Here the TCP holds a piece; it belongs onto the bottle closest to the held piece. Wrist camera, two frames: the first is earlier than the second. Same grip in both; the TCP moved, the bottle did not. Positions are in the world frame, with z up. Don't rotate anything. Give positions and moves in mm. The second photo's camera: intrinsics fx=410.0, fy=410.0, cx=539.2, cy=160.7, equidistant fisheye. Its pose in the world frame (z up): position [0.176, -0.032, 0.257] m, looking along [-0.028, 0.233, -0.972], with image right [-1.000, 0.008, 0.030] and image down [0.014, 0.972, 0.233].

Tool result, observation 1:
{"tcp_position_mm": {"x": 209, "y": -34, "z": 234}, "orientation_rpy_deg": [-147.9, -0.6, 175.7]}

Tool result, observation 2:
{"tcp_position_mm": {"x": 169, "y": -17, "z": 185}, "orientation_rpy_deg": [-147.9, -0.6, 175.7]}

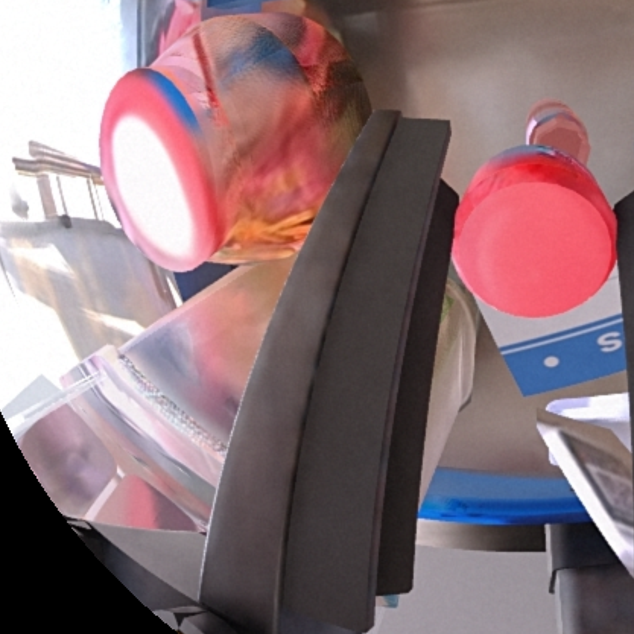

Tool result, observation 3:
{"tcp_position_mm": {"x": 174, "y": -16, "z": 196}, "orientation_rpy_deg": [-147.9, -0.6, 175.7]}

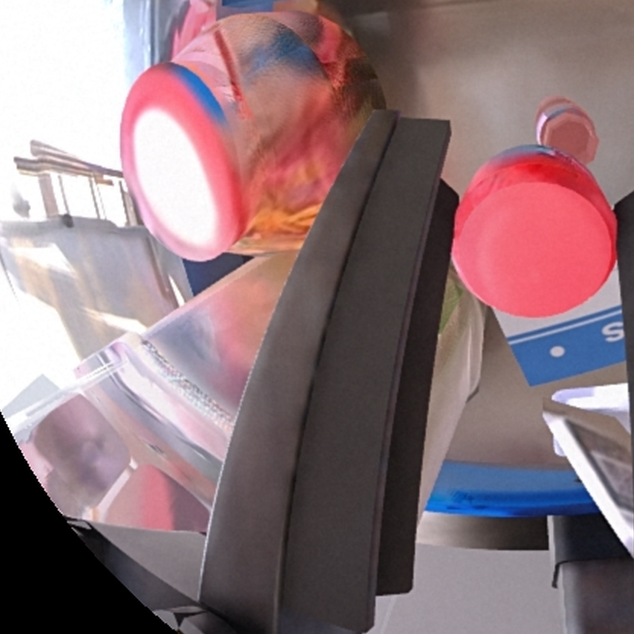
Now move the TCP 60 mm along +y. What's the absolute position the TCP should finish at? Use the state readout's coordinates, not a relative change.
{"x": 174, "y": 44, "z": 196}
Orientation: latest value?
[-147.9, -0.6, 175.7]
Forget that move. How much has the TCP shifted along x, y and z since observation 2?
{"x": 5, "y": 1, "z": 11}
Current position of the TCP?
{"x": 174, "y": -16, "z": 196}
